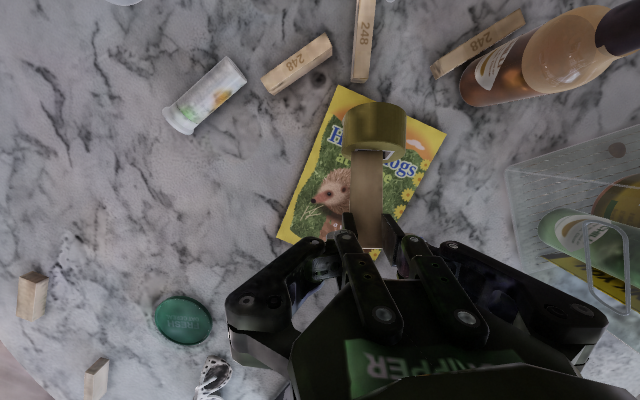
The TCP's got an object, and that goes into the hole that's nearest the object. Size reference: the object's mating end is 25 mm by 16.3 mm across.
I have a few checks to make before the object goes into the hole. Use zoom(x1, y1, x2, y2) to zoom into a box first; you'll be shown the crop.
zoom(300, 130, 470, 300)
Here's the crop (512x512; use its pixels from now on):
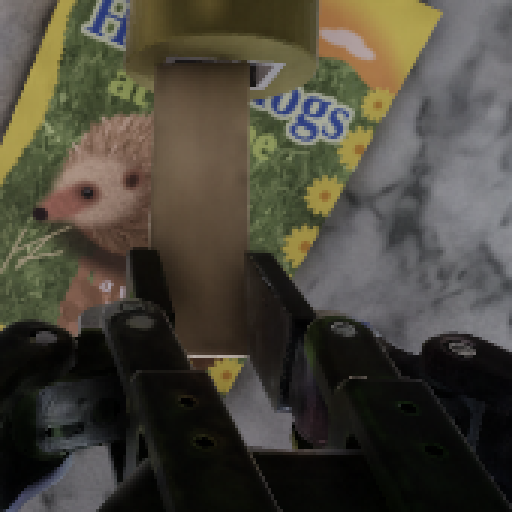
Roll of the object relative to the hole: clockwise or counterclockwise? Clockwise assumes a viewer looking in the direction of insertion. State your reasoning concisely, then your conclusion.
Across its leading end, its midline runs from (154, 75) to (245, 73)
Matched to the hole, that would run from (154, 72) to (244, 75)
So it's rolled about 6° counterclockwise
Final answer: counterclockwise
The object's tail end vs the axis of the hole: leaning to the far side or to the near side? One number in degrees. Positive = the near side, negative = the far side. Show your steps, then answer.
If it were straight, the object would be seen about 69° from end-on
It's seen about 65° from end-on
Its tail end leans 69 - 65 = 4° to the near side, so its leading end points to the far side
Final answer: 4
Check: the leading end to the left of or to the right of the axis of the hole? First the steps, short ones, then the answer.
Leading end at (199, 74), hole at (217, 73)
Gap along the axis ≈ 1.3 mm
Pushed straight in, it lands at (199, 69)
Its miss has a component of 18.4 px left
Scale that way ≈ 3.7 px/mm
Offset = 18.4 / 3.7 = 5.0 mm
Final answer: left
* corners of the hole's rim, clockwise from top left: (174, 57), (274, 65), (257, 87), (166, 80)
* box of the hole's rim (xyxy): [166, 57, 274, 87]
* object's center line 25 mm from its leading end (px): (200, 161)
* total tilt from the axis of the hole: 5°
